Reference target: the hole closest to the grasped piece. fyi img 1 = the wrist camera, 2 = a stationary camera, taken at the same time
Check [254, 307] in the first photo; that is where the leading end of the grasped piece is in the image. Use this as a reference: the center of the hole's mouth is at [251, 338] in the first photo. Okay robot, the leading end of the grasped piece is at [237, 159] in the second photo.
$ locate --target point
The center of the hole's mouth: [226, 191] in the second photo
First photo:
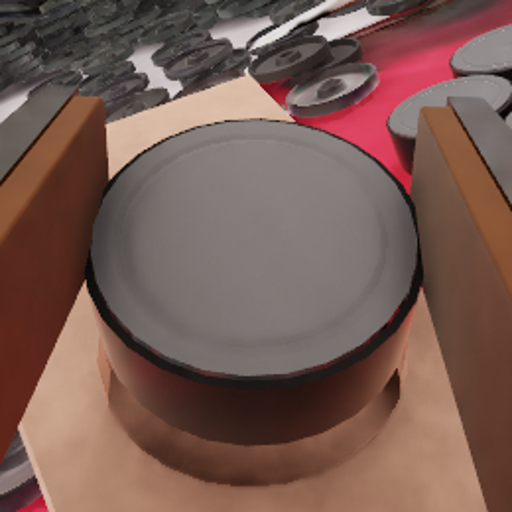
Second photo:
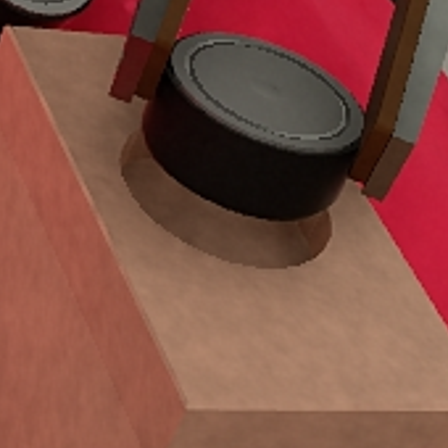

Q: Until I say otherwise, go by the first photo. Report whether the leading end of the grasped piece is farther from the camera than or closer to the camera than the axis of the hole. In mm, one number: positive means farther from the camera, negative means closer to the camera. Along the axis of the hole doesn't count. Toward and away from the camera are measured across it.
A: -0.4
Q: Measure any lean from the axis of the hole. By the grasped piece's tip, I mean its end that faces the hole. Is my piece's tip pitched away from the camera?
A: Yes.
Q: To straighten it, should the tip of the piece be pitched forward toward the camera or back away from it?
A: The tip should be pitched forward toward the camera.
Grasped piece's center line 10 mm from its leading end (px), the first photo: [253, 254]
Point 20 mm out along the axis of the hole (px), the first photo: [246, 223]
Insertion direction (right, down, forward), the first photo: [0.03, 0.72, 0.69]
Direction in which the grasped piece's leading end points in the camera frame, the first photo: [0.01, 0.67, 0.74]
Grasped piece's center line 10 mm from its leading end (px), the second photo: [259, 109]
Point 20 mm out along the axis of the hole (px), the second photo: [270, 96]
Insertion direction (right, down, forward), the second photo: [-0.32, 0.81, 0.50]
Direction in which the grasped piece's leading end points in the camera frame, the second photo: [-0.31, 0.85, 0.43]
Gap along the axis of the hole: 6.4 mm
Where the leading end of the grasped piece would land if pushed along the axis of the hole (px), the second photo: [223, 189]
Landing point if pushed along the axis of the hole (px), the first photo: [255, 340]
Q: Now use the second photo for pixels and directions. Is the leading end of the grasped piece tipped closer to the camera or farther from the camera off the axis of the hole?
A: Closer
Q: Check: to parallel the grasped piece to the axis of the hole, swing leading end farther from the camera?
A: Yes
